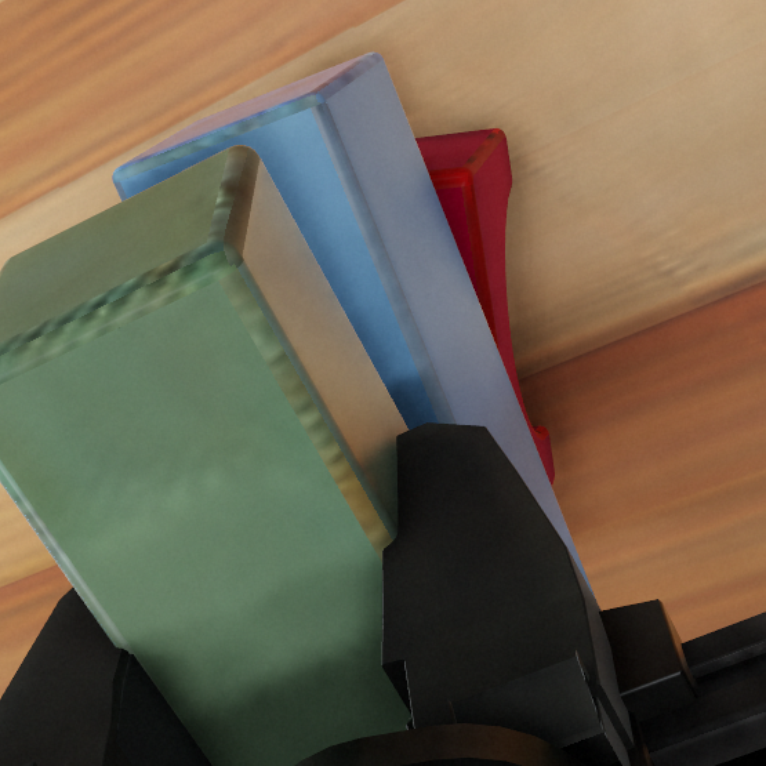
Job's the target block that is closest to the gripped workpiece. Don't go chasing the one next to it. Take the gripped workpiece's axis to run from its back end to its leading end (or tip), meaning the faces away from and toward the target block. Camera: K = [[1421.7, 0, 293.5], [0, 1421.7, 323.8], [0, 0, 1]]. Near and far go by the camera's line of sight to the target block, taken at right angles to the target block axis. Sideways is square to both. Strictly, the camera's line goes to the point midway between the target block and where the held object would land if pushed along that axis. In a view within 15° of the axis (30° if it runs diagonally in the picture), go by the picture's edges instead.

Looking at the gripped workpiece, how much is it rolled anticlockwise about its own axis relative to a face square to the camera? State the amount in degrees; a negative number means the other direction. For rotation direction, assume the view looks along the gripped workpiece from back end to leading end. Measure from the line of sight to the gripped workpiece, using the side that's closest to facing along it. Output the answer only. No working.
29
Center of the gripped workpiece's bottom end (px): [315, 518]
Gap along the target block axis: 13.5 mm
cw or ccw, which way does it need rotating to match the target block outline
cw
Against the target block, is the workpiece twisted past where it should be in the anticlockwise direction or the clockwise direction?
anticlockwise
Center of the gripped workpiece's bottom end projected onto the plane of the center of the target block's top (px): [347, 467]
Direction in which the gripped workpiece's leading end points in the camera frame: [0.03, -0.43, 0.90]
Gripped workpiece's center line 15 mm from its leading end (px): [313, 597]
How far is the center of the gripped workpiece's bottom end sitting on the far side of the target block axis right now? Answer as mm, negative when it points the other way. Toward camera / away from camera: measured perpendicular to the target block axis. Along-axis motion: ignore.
0.3
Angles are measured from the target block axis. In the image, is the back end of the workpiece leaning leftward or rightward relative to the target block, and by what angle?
Rightward, 16°
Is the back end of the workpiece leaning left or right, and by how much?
Right, 16°
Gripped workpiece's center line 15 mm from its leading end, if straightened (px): [274, 584]
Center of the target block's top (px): [350, 467]
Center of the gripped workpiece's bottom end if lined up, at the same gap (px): [318, 518]
